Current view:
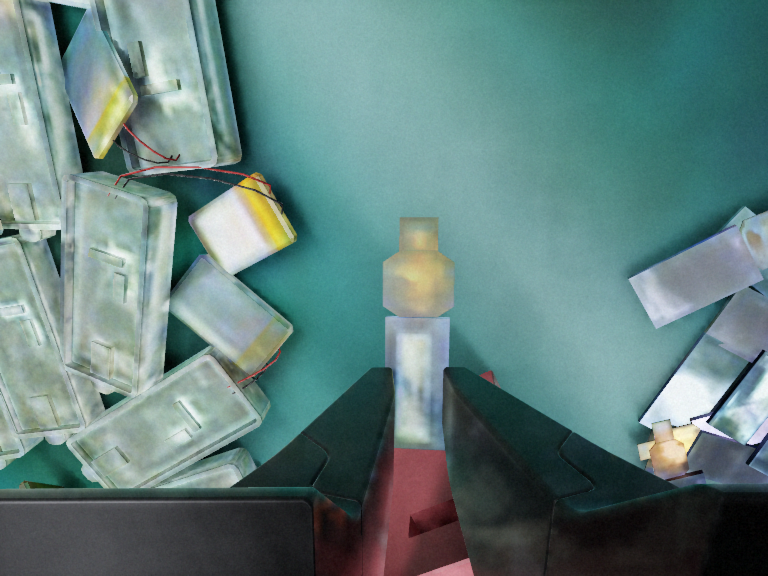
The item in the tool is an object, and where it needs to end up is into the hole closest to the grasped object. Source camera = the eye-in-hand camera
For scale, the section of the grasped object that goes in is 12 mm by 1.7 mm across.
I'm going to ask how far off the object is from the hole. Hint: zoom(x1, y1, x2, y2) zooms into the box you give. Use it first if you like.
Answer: zoom(140, 106, 610, 576)
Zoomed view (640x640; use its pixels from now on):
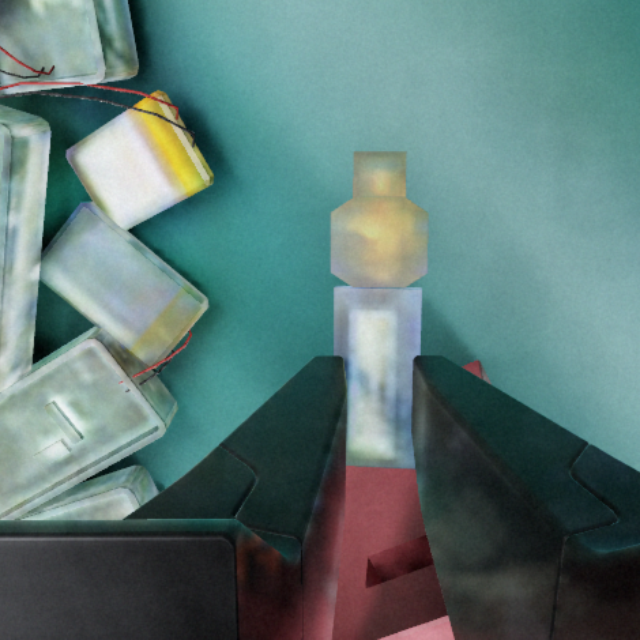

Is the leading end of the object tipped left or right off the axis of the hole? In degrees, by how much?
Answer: Left, 27 degrees

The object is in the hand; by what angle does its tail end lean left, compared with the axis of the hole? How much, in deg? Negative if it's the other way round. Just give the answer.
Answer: -27

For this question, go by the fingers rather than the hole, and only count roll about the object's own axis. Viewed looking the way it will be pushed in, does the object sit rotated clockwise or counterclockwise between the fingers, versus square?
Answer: clockwise

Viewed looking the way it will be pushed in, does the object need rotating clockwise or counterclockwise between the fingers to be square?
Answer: counterclockwise

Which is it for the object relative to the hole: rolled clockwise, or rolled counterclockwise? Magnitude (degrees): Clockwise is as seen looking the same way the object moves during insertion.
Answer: Counterclockwise, 2 degrees
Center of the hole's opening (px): (420, 552)
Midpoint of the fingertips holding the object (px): (372, 392)
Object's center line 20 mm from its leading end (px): (376, 327)
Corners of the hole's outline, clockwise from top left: (368, 556), (475, 516), (478, 547), (364, 589)
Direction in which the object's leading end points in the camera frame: [0.00, 0.99, 0.14]
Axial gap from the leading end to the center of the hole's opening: 15.2 mm
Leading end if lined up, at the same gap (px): (374, 466)
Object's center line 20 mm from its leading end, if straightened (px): (310, 345)
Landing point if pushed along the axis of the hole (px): (422, 551)
